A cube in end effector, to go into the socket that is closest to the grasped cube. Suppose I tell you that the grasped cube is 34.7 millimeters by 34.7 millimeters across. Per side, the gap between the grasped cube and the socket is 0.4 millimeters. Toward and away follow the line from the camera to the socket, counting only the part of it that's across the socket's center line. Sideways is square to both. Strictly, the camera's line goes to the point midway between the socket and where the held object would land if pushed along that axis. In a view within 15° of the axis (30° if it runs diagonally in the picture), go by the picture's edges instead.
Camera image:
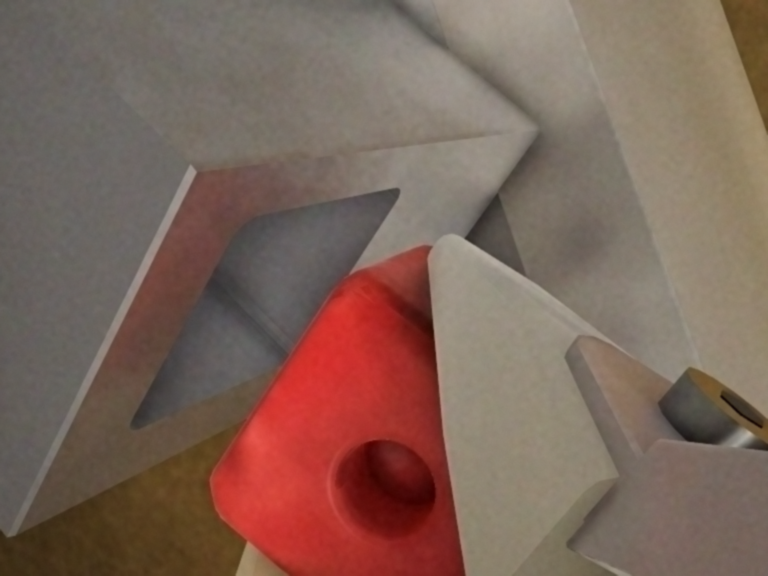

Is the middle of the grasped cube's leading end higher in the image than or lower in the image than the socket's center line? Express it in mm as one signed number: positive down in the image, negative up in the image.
0.3
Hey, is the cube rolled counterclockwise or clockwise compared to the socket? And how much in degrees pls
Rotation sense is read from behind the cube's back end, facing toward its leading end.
10 degrees clockwise
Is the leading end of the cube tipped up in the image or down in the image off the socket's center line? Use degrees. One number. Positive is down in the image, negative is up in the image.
6
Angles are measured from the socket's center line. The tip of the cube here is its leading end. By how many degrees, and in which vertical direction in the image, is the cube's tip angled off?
6° down
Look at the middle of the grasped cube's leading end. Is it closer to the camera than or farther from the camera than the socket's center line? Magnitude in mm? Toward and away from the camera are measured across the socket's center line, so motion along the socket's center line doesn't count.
0.4 mm closer
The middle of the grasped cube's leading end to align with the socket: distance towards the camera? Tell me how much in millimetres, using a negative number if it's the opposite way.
-0.4
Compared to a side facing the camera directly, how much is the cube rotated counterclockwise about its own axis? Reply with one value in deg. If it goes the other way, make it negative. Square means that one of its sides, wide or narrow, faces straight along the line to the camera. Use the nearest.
24
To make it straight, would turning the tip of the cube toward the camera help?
No
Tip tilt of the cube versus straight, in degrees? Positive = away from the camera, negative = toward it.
-6°
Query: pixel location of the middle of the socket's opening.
(272, 303)
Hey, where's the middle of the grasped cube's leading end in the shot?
(320, 354)
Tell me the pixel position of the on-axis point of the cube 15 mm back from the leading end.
(412, 427)
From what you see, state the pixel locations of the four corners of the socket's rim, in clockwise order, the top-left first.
(242, 218), (406, 185), (293, 360), (122, 436)
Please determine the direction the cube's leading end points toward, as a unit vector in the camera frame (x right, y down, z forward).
[-0.78, -0.60, 0.16]
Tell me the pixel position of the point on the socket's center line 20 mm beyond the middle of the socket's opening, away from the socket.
(379, 409)
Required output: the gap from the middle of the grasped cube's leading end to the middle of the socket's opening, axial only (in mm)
9.6
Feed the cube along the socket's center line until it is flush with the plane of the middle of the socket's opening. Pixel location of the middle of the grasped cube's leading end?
(270, 304)
